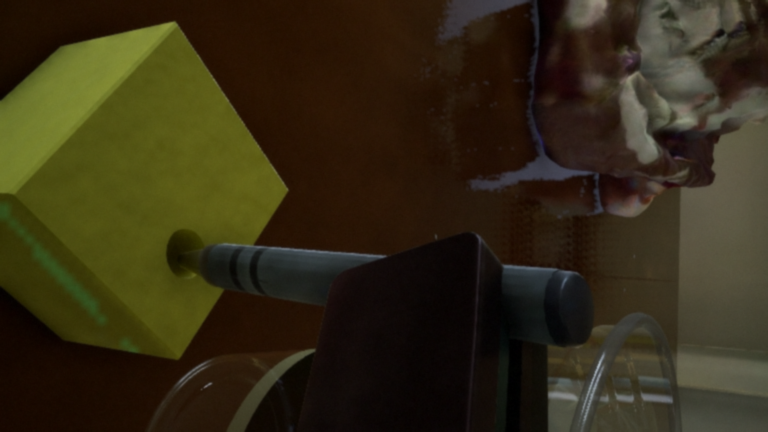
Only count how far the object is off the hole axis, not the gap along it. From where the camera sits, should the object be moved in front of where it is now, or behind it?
behind
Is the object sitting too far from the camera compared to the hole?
No
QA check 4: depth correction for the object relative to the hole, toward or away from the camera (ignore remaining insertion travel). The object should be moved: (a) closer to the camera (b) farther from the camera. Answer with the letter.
b
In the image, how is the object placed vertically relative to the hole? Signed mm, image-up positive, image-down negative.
-1.3 mm
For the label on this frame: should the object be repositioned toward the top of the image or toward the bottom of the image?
Top
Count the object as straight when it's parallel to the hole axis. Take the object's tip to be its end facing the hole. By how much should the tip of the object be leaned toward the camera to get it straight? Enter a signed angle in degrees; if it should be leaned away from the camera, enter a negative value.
11°
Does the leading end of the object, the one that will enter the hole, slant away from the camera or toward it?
away
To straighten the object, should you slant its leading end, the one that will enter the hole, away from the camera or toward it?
toward
